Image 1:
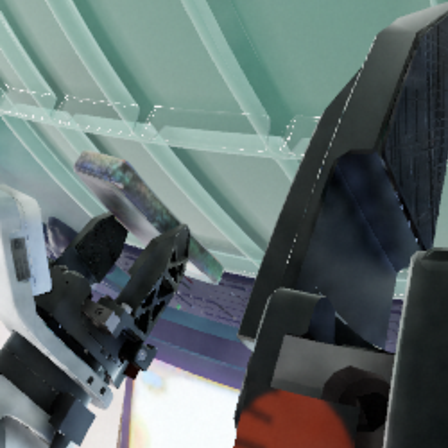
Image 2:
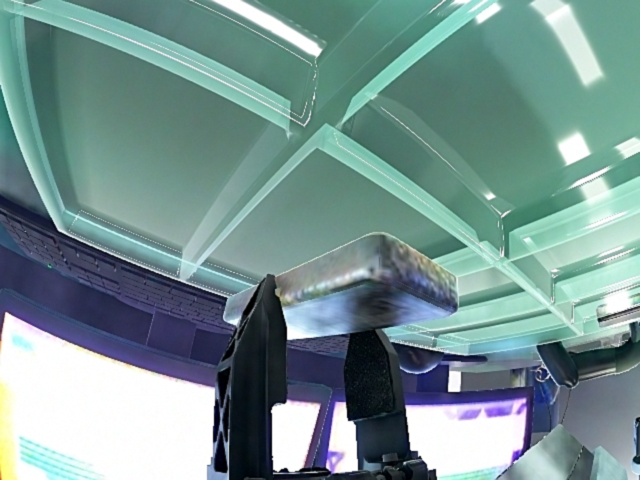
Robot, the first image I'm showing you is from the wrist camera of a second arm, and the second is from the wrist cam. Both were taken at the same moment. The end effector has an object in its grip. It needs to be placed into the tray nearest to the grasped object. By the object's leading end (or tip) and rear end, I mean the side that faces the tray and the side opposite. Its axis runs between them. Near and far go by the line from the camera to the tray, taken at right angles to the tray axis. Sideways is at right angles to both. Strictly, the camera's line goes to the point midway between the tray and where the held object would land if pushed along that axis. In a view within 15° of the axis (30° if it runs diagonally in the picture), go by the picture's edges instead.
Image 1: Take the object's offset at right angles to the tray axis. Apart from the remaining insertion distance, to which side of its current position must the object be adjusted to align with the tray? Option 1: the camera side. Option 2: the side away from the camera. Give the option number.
2
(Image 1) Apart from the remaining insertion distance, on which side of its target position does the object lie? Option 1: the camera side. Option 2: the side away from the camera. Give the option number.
1
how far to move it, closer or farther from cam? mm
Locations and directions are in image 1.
farther, 11 mm
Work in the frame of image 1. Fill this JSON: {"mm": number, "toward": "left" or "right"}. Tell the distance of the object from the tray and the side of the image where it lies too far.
{"mm": 4, "toward": "left"}
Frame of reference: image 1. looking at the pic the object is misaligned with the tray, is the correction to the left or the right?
to the right
